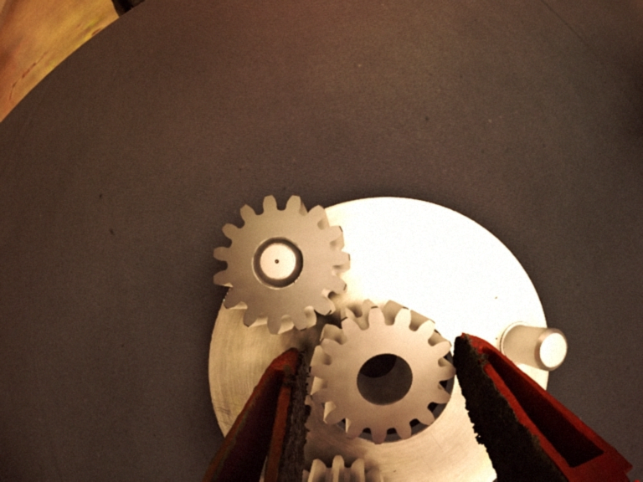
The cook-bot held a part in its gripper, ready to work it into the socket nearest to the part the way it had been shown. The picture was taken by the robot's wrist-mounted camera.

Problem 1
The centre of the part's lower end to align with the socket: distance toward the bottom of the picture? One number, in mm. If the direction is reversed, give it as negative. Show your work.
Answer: Leading end at (375, 357), socket at (387, 380)
Gap along the axis ≈ 3.5 mm
Pushed straight in, it lands at (374, 355)
Its miss has a component of 24.6 px toward the top of the picture
Scale that way ≈ 2.64 px/mm
Offset = 24.6 / 2.64 = 9.3 mm
Answer: 9.3
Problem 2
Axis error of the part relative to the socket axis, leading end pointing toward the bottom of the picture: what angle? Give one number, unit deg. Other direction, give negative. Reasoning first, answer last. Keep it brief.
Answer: Leading end at (375, 357)
20 mm back along its center line: (382, 374)
If it were straight, that would be at (380, 368)
The difference has a component of 6.2 px toward the bottom of the picture
At about 3.27 px/mm, that's 6.2 / 3.27 = 1.9 mm
Its back end leans asin(1.9 / 20) = 5° that way, so its leading end points toward the top of the picture
Answer: -5
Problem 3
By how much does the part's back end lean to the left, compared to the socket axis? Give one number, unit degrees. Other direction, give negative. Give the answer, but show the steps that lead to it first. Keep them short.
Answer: Leading end at (375, 357)
20 mm back along its center line: (382, 374)
If it were straight, that would be at (380, 368)
The difference has a component of 2.6 px to the right
At about 3.41 px/mm, that's 2.6 / 3.41 = 0.8 mm
Its back end leans asin(0.8 / 20) = 2° that way, so its leading end points to the left
Answer: -2
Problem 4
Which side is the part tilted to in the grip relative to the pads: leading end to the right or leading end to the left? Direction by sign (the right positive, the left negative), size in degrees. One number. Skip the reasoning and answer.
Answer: 0
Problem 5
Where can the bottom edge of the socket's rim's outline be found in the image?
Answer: (385, 442)
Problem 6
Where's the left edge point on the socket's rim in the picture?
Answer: (317, 380)
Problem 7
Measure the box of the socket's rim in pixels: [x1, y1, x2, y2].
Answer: [319, 312, 453, 442]
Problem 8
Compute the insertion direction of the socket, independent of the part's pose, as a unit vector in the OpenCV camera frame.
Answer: [0.09, 0.19, 0.98]
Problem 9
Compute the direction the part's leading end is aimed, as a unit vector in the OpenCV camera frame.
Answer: [0.05, 0.09, 0.99]
